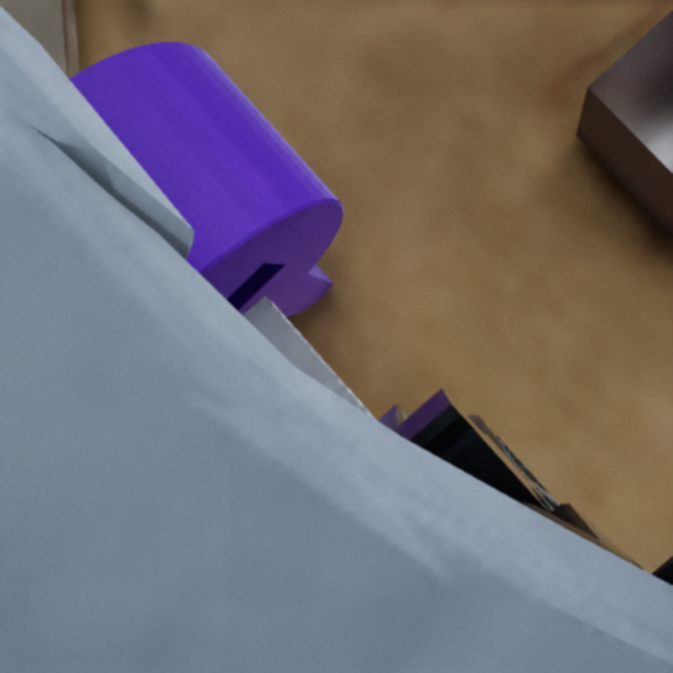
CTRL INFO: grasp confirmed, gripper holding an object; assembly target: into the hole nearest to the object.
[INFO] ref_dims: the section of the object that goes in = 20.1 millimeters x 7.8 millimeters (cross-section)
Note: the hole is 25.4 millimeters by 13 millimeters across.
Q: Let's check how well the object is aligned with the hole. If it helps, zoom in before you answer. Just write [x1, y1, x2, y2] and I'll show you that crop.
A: [70, 180, 310, 420]
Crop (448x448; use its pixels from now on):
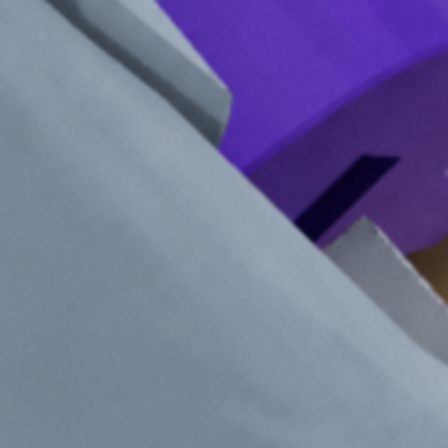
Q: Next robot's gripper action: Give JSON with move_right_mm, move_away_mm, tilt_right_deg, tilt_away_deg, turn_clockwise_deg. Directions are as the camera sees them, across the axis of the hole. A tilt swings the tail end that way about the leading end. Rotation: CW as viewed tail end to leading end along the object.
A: {"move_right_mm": 3.5, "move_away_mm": 2.7, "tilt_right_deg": 0, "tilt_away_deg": 4, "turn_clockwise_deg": -13}
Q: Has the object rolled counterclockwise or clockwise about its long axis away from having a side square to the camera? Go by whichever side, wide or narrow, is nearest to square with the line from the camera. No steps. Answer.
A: Counterclockwise
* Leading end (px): (297, 279)
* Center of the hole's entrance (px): (302, 234)
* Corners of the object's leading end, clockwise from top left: (215, 337), (358, 210), (375, 223), (239, 344)
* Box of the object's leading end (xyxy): [215, 210, 375, 344]
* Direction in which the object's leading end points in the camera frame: [-0.65, -0.74, 0.18]
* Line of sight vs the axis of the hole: 76 degrees
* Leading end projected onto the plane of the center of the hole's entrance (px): (273, 251)
